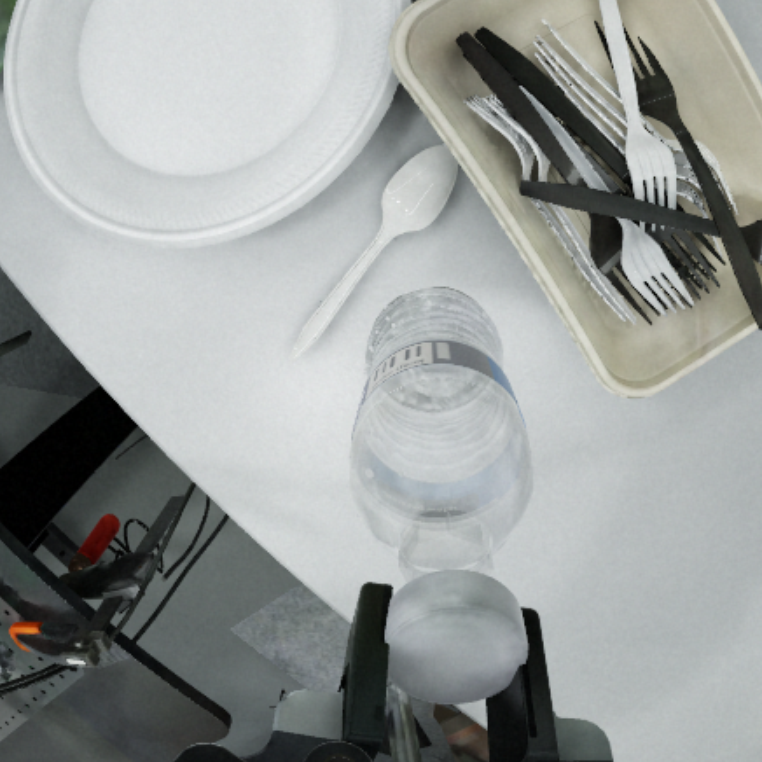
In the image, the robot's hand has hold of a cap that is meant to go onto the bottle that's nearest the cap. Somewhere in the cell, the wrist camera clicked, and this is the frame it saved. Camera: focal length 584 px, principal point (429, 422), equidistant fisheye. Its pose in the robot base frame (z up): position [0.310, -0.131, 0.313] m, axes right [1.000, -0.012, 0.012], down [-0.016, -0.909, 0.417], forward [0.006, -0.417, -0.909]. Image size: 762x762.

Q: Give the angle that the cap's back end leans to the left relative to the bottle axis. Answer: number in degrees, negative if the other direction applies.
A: 0
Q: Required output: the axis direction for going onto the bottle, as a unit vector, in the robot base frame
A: [0.00, 0.00, -1.00]
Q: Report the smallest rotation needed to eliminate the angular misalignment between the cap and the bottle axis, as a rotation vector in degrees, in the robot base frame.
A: [1, 0, 0]
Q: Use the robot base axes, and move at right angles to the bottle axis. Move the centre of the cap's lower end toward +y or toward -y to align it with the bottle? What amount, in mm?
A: 6.2 mm -y
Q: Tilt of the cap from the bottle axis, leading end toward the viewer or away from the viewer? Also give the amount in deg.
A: 1° away
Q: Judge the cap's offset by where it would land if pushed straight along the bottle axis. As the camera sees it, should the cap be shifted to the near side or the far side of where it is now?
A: the far side
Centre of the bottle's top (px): (447, 568)
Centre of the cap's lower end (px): (452, 620)
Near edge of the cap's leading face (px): (449, 567)
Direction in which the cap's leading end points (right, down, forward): [-0.01, -0.40, 0.91]
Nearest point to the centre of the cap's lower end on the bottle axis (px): (451, 640)
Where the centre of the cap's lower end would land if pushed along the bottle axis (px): (448, 549)
